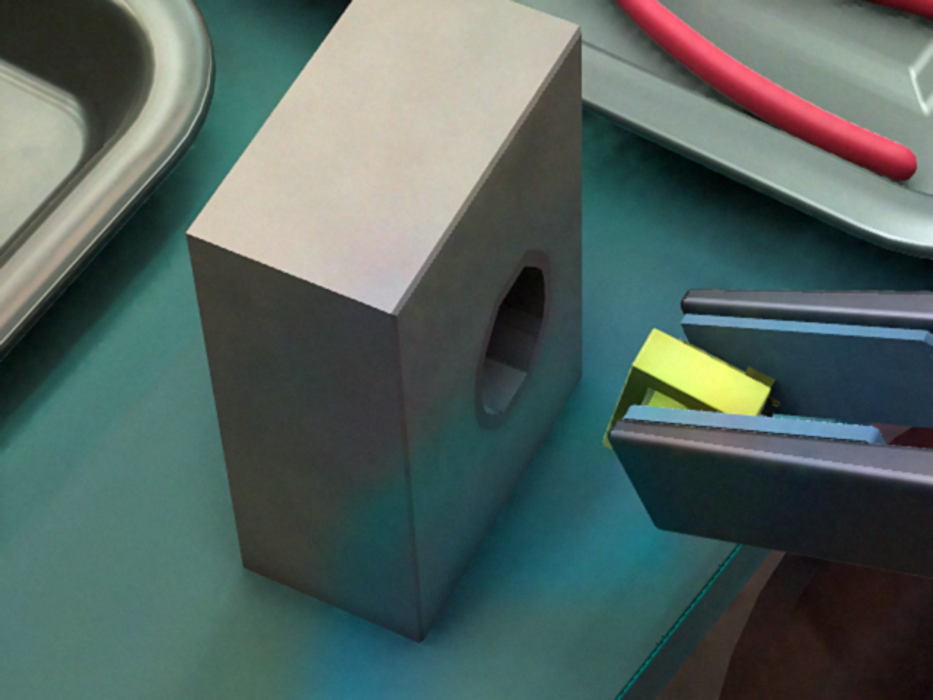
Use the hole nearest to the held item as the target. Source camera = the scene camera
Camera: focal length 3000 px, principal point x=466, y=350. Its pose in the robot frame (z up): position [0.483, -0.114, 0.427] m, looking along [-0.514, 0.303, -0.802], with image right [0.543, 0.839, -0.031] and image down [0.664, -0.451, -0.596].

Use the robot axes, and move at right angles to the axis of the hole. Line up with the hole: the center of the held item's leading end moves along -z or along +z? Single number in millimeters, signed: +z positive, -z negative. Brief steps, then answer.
Move toward the bottom of the picture ≈ -0.2 mm, along [0.42, -0.72, -0.55]
Move to the far side ≈ 7.6 mm, along [-0.27, 0.48, -0.83]
z: -0.2 × -0.55 + 7.6 × -0.83 = -6.2 mm
Final answer: -6.2
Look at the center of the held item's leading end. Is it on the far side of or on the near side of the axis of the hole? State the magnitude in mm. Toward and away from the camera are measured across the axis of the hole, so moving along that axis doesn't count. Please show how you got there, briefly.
Leading end at x=626, y=386, hole at x=513, y=341
Gap along the axis ≈ 22.2 mm
Pushed straight in, it lands at x=500, y=337
Its miss has a component of 13.5 px to the near side
Scale that way ≈ 1.77 px/mm
Offset = 13.5 / 1.77 = 7.6 mm
Final answer: Near side, 7.6 mm
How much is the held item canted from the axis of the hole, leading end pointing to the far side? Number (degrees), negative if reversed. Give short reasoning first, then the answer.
If it were straight, the held item would be seen about 76° from end-on
It's seen about 86° from end-on
Its rear end leans 86 - 76 = 10° to the far side, so its leading end points to the near side
Final answer: -10
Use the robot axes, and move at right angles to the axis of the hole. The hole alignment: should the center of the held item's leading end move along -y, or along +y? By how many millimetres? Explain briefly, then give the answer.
Move toward the bottom of the picture ≈ -0.2 mm, along [0.42, -0.72, -0.55]
Move to the far side ≈ 7.6 mm, along [-0.27, 0.48, -0.83]
y: -0.2 × -0.72 + 7.6 × 0.48 = 3.8 mm
Final answer: +y, 3.8 mm
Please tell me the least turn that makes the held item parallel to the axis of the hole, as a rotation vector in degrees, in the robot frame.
[6, -10, 0]
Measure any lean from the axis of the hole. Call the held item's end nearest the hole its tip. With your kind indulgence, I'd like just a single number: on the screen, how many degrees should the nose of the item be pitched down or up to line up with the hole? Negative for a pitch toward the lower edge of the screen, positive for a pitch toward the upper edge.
-6°
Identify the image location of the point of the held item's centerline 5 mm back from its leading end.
x=655, y=401
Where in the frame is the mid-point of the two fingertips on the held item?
x=675, y=409
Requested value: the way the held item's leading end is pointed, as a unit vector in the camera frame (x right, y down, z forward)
[-0.88, -0.46, 0.12]
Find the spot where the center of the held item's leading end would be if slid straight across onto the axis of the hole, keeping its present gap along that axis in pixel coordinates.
x=638, y=389
